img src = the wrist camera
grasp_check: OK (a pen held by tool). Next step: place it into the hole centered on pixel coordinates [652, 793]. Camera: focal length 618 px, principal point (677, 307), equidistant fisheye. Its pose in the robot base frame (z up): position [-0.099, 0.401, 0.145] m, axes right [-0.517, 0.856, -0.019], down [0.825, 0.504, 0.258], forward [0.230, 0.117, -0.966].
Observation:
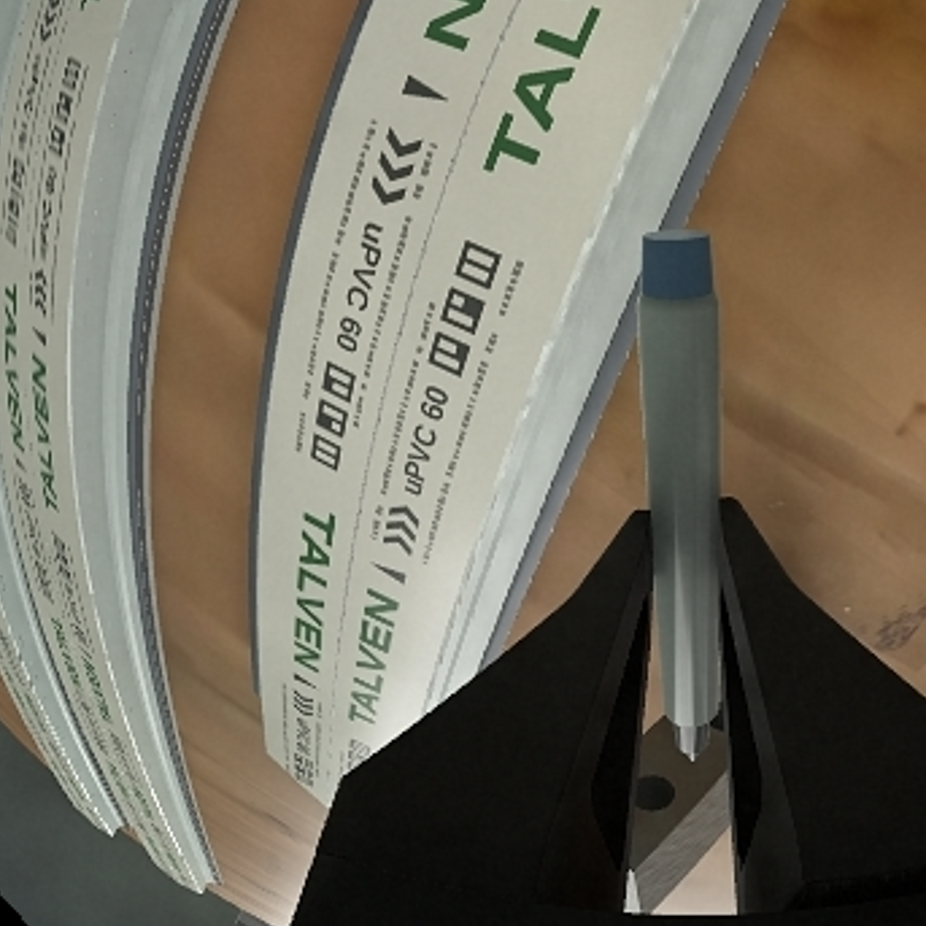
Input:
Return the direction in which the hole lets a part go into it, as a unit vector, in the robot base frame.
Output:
[0.85, 0.53, 0.00]
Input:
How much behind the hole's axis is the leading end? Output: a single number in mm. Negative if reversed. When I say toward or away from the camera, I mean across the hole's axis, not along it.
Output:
-14.5
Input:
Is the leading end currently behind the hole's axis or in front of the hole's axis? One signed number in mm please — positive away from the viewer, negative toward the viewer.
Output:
-14.5
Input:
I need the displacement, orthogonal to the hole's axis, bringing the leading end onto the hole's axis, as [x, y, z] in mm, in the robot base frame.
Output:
[6.7, -10.9, -13.8]
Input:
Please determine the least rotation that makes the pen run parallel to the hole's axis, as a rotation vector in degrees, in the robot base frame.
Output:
[0, 0, -1]
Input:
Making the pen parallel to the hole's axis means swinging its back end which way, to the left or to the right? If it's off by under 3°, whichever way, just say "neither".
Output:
neither
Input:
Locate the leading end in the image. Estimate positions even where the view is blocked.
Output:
(692, 758)
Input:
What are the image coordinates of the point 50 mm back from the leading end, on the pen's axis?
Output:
(688, 633)
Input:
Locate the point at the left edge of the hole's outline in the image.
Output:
(629, 793)
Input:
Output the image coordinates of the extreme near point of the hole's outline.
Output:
(652, 811)
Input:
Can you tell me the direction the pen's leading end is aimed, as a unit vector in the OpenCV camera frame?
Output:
[0.03, 0.97, 0.26]
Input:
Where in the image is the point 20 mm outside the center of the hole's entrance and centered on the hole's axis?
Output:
(649, 762)
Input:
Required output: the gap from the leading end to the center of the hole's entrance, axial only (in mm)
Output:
43.9 mm
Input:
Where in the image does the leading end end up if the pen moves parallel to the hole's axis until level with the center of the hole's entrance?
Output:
(691, 828)
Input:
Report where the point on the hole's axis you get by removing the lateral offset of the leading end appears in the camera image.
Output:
(646, 718)
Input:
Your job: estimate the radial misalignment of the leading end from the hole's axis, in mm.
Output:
18.8 mm
